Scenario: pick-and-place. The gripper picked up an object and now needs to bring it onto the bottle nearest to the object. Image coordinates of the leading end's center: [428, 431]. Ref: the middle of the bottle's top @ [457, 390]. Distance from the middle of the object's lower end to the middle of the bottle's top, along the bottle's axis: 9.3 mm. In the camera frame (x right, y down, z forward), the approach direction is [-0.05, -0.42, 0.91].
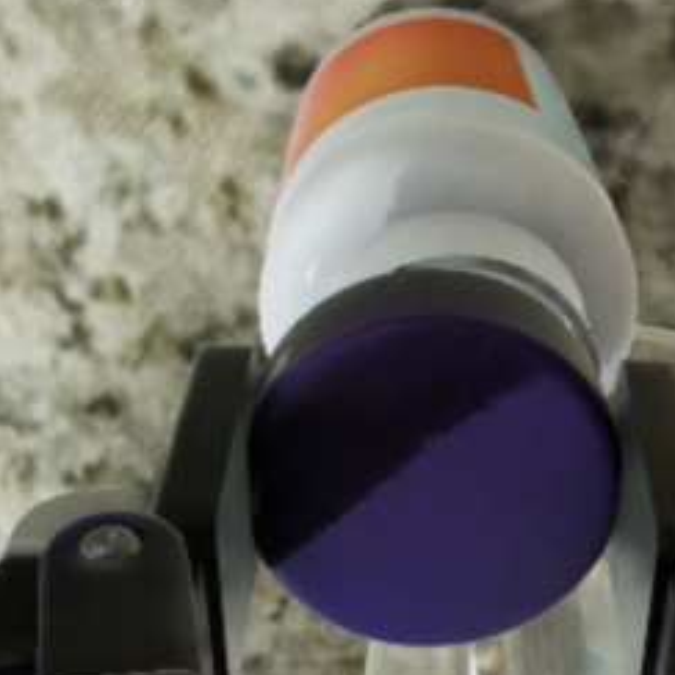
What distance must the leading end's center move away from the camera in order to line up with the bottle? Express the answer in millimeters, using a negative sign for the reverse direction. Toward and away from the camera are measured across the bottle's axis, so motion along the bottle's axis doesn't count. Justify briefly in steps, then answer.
Leading end at [428, 431], bottle at [457, 390]
Gap along the axis ≈ 9.3 mm
Pushed straight on, it lands at [426, 394]
Its miss has a component of 2.1 px away from the camera
Scale that way ≈ 7.58 px/mm
Offset = 2.1 / 7.58 = 0.3 mm
So: -0.3
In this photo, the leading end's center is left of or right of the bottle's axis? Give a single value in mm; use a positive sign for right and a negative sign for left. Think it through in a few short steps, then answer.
Leading end at [428, 431], bottle at [457, 390]
Gap along the axis ≈ 9.3 mm
Pushed straight on, it lands at [426, 394]
Its miss has a component of 31.0 px left
Scale that way ≈ 8.5 px/mm
Offset = 31.0 / 8.5 = 3.6 mm
So: -3.6
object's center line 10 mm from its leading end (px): [431, 477]
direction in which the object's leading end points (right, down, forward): [-0.07, -0.42, 0.91]
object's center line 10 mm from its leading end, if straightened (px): [430, 477]
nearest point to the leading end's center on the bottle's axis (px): [460, 427]
